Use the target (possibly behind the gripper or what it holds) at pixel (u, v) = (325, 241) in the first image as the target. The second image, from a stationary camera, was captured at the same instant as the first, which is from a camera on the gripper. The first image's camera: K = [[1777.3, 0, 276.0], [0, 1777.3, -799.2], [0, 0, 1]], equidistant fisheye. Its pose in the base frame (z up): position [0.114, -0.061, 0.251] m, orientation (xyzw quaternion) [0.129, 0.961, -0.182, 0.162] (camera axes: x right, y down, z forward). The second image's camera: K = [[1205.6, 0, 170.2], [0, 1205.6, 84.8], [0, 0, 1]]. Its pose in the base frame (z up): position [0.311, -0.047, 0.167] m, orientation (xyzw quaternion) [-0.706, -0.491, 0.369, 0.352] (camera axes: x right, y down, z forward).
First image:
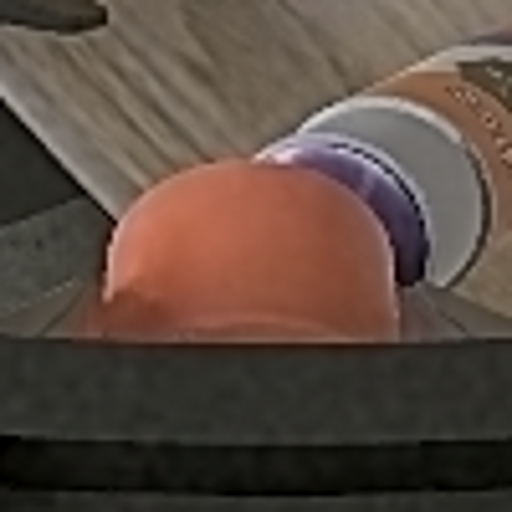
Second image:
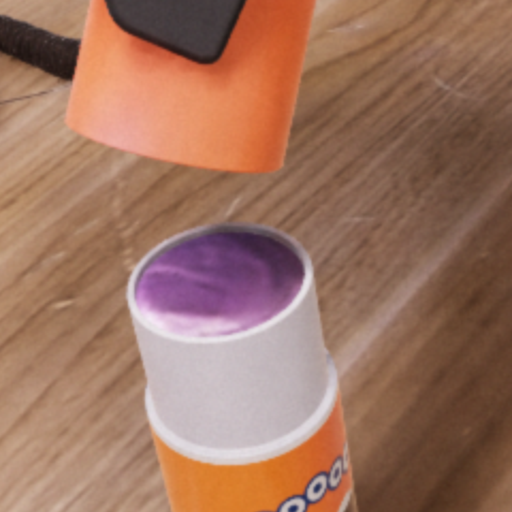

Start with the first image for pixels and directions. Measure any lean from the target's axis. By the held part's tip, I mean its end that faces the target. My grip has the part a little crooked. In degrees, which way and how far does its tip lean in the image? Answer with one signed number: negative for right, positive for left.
20°
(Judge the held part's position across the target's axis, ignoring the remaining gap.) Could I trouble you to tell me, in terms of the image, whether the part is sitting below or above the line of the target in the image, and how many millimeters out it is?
Above, 2 mm
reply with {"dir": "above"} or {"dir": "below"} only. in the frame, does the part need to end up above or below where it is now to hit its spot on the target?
{"dir": "below"}
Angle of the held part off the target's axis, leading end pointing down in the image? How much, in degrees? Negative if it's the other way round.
-22
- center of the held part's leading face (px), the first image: [250, 270]
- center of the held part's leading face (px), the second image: [173, 142]
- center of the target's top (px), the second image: [218, 277]
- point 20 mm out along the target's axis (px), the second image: [193, 149]
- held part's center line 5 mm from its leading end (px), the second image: [182, 102]
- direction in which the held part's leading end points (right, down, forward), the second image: [-0.20, 0.97, 0.12]
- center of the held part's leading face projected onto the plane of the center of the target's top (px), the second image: [202, 280]
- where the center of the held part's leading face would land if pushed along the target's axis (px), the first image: [325, 223]
